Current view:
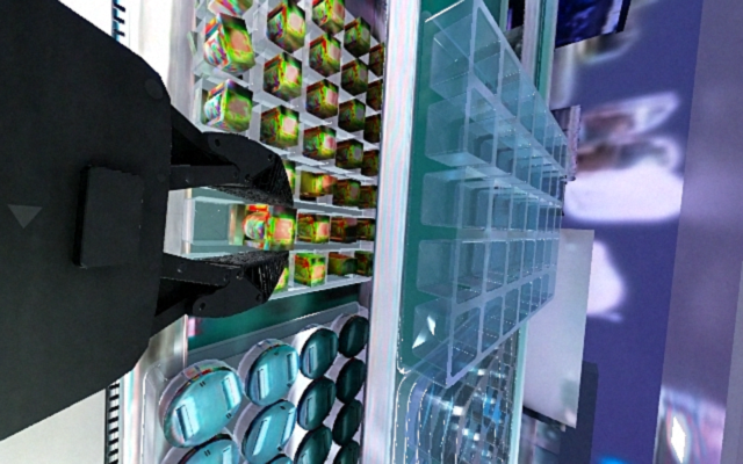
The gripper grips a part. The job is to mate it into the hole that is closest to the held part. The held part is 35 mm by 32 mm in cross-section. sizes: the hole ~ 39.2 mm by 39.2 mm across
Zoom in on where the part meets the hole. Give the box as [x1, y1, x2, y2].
[170, 150, 300, 280]
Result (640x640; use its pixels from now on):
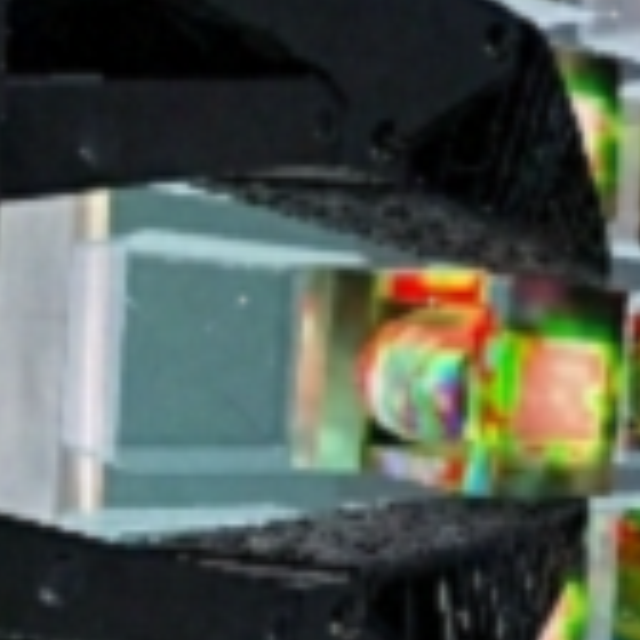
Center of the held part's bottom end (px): [392, 371]
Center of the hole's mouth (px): [255, 359]
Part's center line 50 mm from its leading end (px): [555, 389]
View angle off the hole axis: 21 degrees
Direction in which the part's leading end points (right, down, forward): [-0.78, -0.07, 0.62]
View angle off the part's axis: 26 degrees
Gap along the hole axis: 18.5 mm
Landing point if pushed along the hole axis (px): [343, 366]
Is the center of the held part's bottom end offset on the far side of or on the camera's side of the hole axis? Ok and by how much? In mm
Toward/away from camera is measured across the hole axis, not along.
Far side, 14.9 mm
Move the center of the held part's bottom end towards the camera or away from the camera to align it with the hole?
Towards
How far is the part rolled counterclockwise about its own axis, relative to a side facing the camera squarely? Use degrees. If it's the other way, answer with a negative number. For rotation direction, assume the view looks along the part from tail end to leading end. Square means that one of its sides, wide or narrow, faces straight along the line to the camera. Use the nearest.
+2
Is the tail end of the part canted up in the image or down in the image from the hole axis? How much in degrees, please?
0 degrees
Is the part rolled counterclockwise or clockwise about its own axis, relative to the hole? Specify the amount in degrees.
Clockwise, 1 degree
